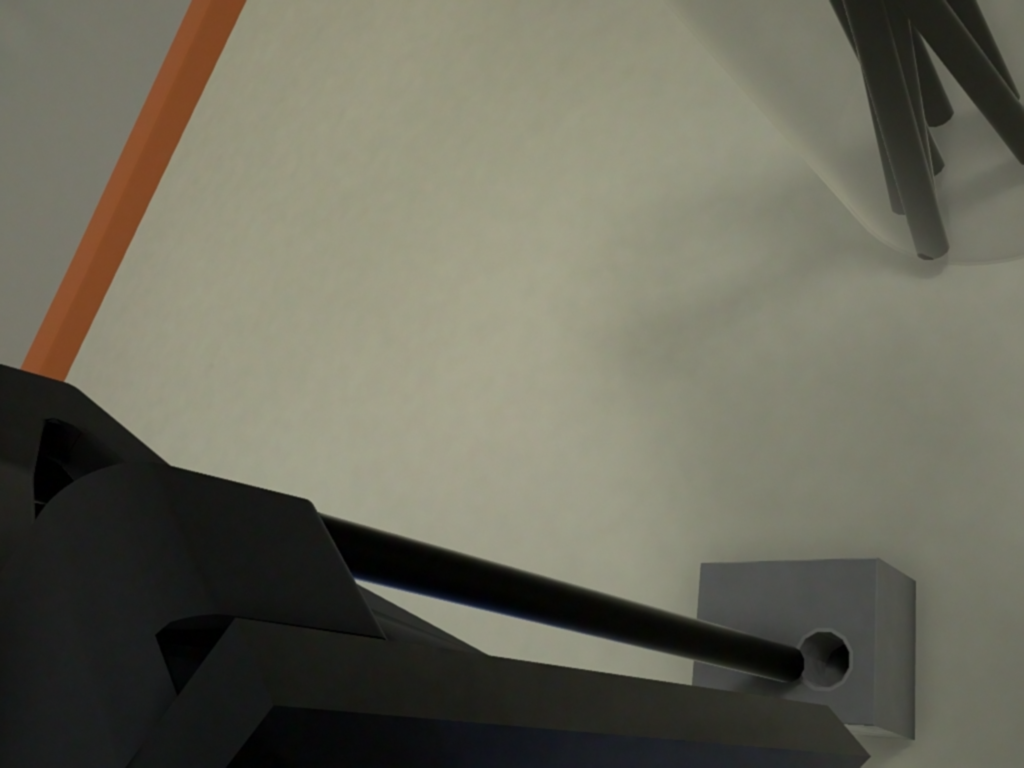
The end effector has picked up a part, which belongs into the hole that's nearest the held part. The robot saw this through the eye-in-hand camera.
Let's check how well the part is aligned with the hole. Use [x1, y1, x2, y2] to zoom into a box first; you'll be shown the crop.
[710, 570, 890, 750]
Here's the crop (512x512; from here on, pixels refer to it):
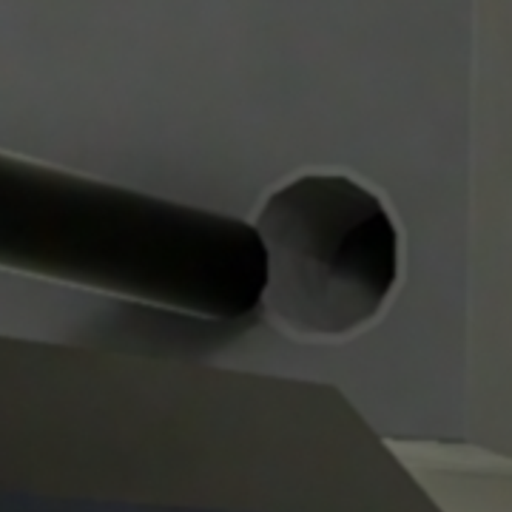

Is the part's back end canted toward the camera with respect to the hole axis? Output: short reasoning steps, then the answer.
If it were straight, the part would be seen about 27° from end-on
It's seen about 32° from end-on
Its back end leans 32 - 27 = 5° away from the camera, so its leading end points toward the camera
Final answer: No

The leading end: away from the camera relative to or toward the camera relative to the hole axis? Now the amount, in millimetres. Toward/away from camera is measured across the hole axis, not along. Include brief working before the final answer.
Leading end at (222, 267), hole at (321, 253)
Gap along the axis ≈ 2.9 mm
Pushed straight in, it lands at (238, 273)
Its miss has a component of 71.8 px away from the camera
Scale that way ≈ 11.29 px/mm
Offset = 71.8 / 11.29 = 6.4 mm
Final answer: Away, 6.4 mm

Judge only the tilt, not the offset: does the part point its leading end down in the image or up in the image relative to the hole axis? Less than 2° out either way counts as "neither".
Up
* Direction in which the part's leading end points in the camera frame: [0.69, 0.30, 0.66]
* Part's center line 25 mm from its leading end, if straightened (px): (80, 210)
